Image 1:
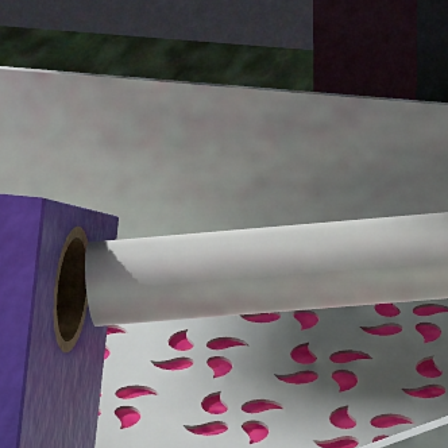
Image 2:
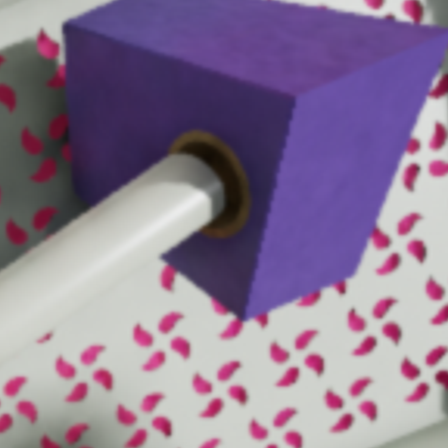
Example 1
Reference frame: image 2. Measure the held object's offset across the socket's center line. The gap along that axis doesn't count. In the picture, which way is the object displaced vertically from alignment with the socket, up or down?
Up
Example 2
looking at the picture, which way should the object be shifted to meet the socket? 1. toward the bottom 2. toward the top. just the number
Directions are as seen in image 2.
1
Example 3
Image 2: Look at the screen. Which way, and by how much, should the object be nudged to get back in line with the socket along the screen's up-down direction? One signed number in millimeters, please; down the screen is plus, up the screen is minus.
+1 mm
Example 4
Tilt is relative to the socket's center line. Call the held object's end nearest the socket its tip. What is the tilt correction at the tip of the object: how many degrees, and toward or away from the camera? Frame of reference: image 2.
3.8° toward the camera
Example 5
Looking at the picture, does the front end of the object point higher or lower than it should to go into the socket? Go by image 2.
higher
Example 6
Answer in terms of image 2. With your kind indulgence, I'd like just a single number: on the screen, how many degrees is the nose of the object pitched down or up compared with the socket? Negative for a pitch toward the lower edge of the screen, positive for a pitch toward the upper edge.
+11.4°
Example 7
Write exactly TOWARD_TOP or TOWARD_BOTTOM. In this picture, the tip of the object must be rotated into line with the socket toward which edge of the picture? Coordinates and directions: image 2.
TOWARD_BOTTOM
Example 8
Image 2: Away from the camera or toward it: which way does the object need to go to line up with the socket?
away
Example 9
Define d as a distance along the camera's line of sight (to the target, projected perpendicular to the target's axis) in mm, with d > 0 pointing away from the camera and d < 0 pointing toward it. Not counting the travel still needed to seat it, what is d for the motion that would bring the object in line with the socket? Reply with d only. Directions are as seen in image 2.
3
